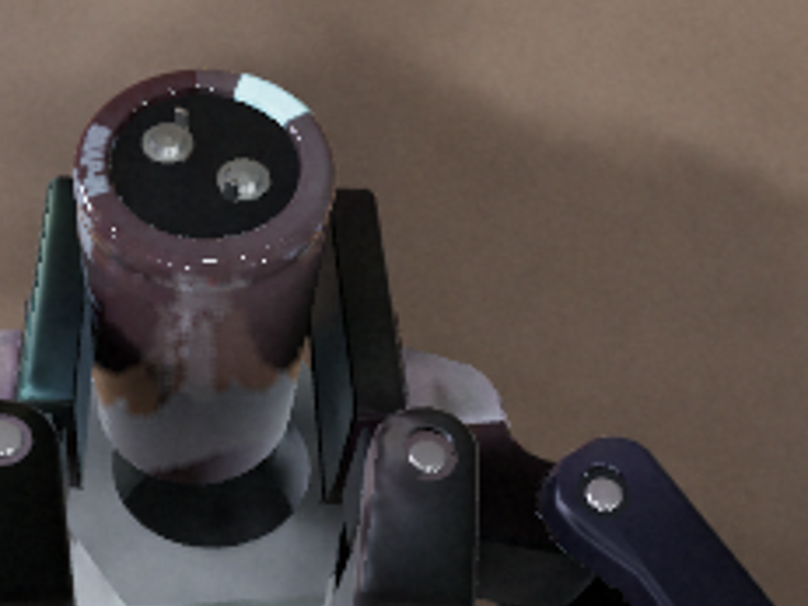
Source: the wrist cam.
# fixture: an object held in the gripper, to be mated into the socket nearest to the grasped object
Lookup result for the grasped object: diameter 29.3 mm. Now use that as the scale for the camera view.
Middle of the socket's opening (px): (211, 464)
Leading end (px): (194, 401)
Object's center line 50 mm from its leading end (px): (202, 213)
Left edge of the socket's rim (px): (112, 459)
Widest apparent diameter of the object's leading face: 192 px
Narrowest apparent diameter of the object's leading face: 165 px
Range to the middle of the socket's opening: 17.6 cm
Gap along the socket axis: 9.7 mm
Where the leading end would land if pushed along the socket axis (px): (193, 434)
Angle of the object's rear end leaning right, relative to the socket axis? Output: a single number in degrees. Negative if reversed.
1
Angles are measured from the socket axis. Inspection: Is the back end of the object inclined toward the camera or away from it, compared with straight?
The back end is inclined 8° toward the camera.
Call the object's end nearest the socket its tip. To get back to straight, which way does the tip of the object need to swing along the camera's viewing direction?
Toward the camera
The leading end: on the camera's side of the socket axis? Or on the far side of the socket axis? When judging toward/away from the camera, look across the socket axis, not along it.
Far side
